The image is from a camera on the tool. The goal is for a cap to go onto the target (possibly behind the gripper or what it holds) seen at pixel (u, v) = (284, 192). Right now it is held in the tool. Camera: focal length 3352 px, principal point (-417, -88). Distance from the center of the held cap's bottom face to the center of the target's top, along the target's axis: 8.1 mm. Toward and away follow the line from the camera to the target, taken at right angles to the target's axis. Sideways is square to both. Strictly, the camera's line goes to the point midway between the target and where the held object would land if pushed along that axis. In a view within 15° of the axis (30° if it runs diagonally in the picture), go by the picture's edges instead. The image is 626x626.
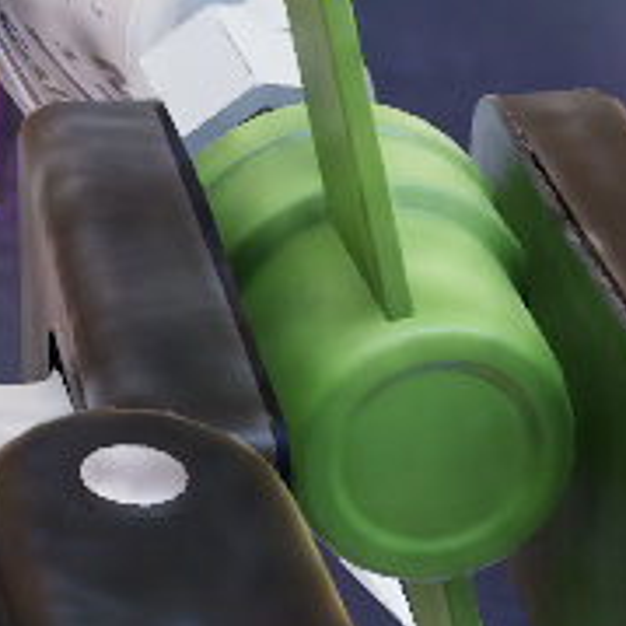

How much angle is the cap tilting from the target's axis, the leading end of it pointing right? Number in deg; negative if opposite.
-1

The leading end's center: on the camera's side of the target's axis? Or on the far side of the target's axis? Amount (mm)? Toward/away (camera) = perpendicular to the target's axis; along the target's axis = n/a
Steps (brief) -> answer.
Leading end at (317, 264), target at (284, 192)
Gap along the axis ≈ 8.1 mm
Pushed straight on, it lands at (281, 201)
Its miss has a component of 6.5 px away from the camera
Scale that way ≈ 17.59 px/mm
Offset = 6.5 / 17.59 = 0.4 mm
Final answer: far side, 0.4 mm

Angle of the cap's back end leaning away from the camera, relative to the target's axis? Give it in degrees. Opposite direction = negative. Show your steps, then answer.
If it were straight, the cap would be seen about 27° from end-on
It's seen about 30° from end-on
Its back end leans 30 - 27 = 3° away from the camera, so its leading end points towards the camera
Final answer: 3

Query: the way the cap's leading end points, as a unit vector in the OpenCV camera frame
[-0.07, -0.33, 0.94]

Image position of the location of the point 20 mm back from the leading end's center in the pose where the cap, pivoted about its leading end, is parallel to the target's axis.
(423, 447)

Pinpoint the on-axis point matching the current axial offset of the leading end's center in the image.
(321, 254)

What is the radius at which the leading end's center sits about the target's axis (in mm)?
0.6 mm
